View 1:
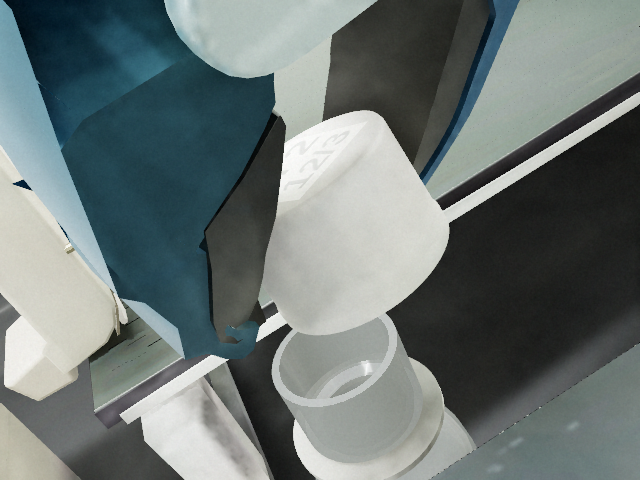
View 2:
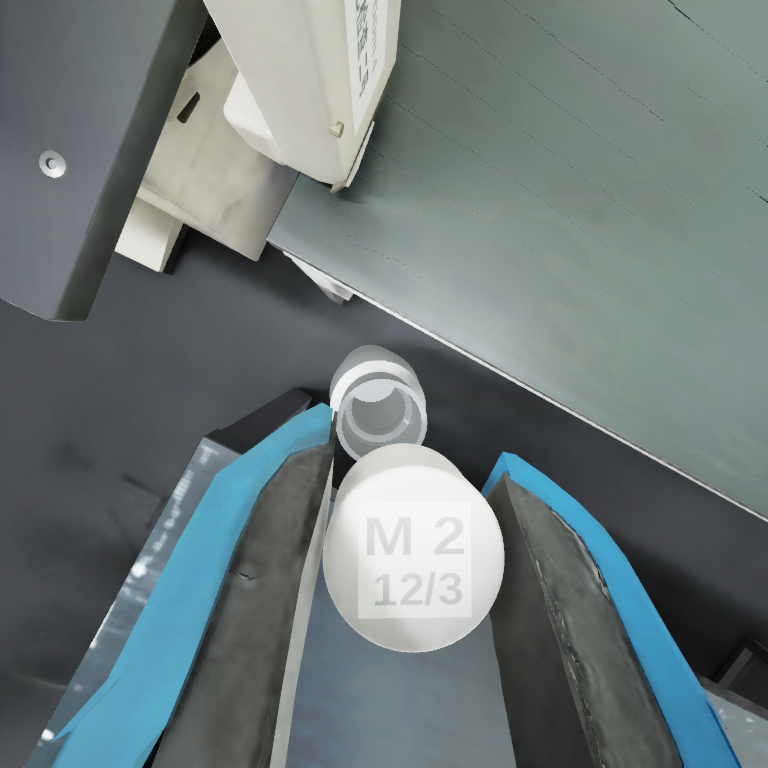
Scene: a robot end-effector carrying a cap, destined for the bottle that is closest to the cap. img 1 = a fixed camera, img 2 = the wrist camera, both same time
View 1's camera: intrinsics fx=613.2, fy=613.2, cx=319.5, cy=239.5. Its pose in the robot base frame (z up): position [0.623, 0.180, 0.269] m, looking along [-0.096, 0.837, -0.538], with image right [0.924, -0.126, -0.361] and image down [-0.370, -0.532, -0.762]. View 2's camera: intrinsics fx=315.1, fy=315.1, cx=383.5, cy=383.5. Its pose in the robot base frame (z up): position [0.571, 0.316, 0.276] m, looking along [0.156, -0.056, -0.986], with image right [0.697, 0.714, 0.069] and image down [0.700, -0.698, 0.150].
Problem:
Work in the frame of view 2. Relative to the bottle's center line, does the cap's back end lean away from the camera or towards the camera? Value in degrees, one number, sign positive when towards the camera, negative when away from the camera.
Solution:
12

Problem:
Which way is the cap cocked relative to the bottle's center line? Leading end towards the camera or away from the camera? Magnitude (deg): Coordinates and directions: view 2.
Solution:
away, 12°

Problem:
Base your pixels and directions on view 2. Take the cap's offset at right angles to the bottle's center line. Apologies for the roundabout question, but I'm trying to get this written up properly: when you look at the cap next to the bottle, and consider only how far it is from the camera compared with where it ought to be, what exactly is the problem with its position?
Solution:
It's too far from the camera

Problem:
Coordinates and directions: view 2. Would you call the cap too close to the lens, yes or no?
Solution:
No
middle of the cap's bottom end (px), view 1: (362, 264)
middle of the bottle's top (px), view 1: (332, 351)
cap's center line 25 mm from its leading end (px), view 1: (300, 174)
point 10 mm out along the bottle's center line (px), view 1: (319, 325)
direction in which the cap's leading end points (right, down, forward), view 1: [0.52, 0.74, 0.42]
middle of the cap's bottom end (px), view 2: (403, 513)
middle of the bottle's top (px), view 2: (382, 424)
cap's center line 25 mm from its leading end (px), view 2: (413, 554)
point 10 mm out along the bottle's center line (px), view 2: (383, 432)
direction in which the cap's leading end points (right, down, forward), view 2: [-0.03, 0.05, 1.00]
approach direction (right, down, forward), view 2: [-0.07, -0.15, 0.99]
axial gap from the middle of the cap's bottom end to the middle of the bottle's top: 30.2 mm
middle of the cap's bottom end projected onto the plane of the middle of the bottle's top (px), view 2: (393, 470)
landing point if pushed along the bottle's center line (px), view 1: (401, 354)

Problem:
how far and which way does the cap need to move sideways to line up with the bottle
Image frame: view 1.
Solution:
15.3 mm left

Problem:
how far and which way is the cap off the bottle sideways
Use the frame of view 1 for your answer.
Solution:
15.3 mm right

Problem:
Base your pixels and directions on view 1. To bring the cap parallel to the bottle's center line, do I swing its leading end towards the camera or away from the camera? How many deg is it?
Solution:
away, 7°

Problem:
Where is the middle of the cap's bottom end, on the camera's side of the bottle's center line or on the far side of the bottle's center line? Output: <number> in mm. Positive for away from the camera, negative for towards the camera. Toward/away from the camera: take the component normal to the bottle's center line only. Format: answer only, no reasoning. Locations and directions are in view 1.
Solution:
-12.0

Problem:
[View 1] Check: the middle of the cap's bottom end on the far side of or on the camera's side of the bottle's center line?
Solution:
camera's side
